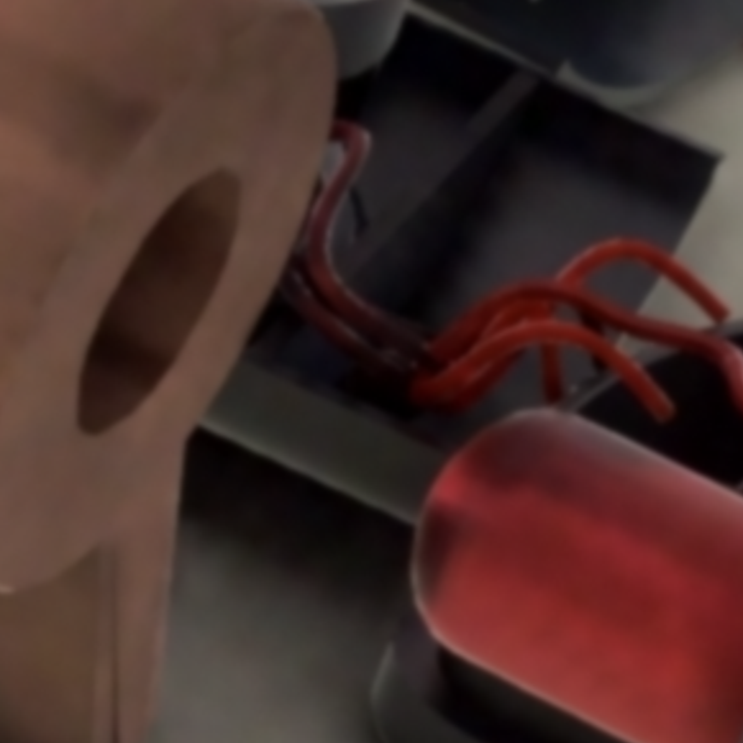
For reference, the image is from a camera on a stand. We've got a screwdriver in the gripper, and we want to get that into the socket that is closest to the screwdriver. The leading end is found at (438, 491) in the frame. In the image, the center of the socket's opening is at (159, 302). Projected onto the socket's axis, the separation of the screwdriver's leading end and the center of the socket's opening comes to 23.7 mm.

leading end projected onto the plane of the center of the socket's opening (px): (145, 331)
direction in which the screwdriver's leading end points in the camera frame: [-0.81, -0.47, 0.34]
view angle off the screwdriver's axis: 75°
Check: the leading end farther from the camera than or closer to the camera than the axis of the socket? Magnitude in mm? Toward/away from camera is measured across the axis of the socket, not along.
0.5 mm farther
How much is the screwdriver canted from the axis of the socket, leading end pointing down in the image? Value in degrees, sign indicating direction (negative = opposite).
1
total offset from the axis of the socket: 2.3 mm
